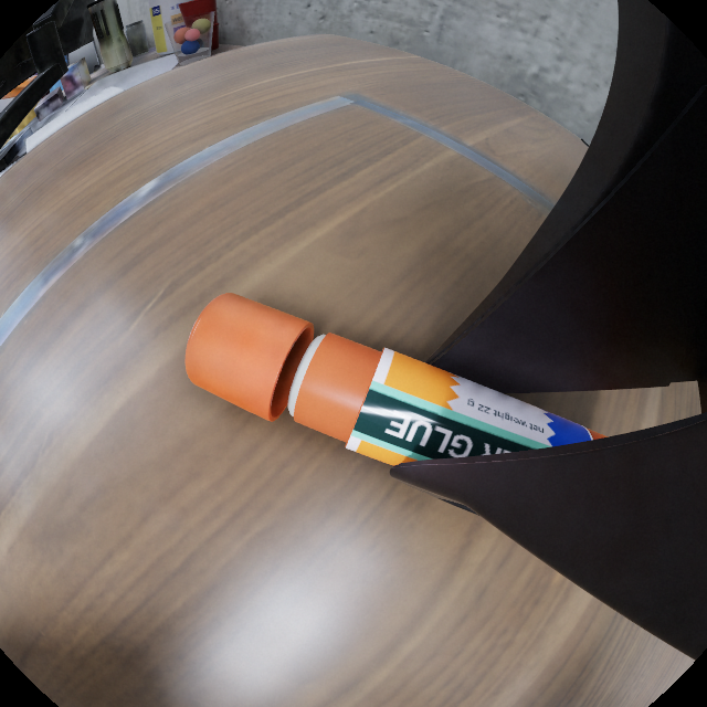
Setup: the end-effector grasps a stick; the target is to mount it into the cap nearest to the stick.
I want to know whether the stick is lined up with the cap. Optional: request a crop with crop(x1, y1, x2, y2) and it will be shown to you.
crop(150, 100, 560, 510)
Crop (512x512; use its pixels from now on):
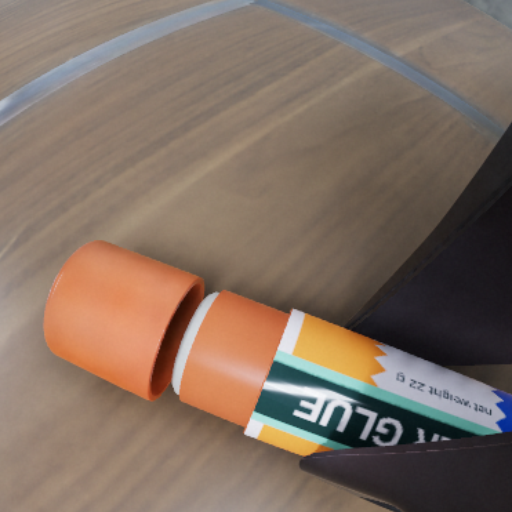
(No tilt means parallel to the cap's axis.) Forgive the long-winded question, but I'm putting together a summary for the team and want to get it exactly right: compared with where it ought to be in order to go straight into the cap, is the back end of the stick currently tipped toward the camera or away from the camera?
Toward
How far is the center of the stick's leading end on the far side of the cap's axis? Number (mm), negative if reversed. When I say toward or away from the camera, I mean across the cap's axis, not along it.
1.8
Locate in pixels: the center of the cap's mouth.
[178, 340]
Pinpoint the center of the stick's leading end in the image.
[193, 341]
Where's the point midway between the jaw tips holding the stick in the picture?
[329, 407]
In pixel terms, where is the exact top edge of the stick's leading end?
[213, 291]
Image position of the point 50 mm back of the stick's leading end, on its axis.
[413, 424]
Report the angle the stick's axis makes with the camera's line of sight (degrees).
79 degrees
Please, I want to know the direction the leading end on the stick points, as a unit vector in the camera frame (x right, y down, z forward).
[-0.93, -0.36, 0.08]
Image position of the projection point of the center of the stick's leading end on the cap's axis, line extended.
[190, 345]
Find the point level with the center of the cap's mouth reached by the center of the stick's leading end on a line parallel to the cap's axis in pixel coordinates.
[181, 336]
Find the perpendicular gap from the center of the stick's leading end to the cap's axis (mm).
2.0 mm
